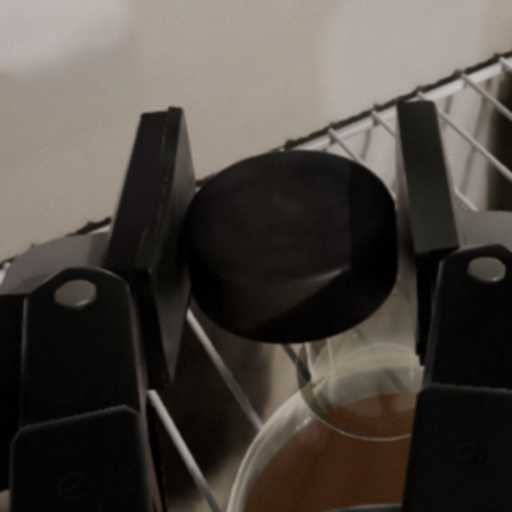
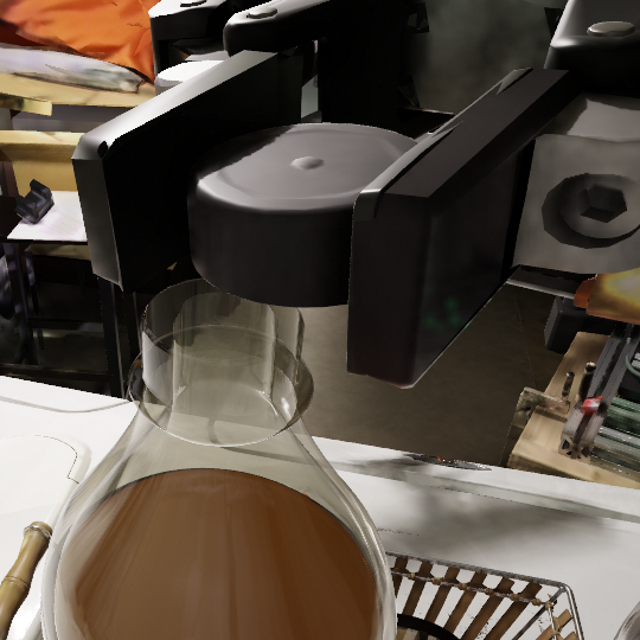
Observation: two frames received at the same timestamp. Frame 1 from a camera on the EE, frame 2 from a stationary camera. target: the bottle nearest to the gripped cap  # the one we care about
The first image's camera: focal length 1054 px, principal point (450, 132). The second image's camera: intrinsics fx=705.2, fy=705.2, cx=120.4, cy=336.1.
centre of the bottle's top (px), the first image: (380, 312)
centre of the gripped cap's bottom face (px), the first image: (295, 268)
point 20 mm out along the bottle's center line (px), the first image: (371, 221)
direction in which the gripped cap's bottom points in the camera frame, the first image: [-0.03, 0.81, 0.59]
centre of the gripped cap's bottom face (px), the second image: (306, 246)
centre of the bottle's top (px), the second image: (221, 313)
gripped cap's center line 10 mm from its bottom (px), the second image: (307, 174)
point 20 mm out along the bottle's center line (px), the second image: (223, 188)
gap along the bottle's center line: 14 mm
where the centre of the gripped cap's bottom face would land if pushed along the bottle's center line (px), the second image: (297, 334)
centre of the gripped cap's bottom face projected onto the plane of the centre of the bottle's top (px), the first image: (305, 330)
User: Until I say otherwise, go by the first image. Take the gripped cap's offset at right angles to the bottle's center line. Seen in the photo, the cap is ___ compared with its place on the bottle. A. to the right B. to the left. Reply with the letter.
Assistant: B
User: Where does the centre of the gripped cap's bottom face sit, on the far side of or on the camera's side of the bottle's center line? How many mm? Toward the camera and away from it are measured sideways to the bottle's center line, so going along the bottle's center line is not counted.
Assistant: 2 mm to the camera's side
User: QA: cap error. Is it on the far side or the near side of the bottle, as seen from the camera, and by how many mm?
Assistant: Near side, 2 mm
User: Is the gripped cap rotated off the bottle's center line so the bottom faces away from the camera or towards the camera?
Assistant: towards
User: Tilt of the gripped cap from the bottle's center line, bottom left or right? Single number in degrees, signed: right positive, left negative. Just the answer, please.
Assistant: -3
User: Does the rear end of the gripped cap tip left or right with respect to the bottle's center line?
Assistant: right
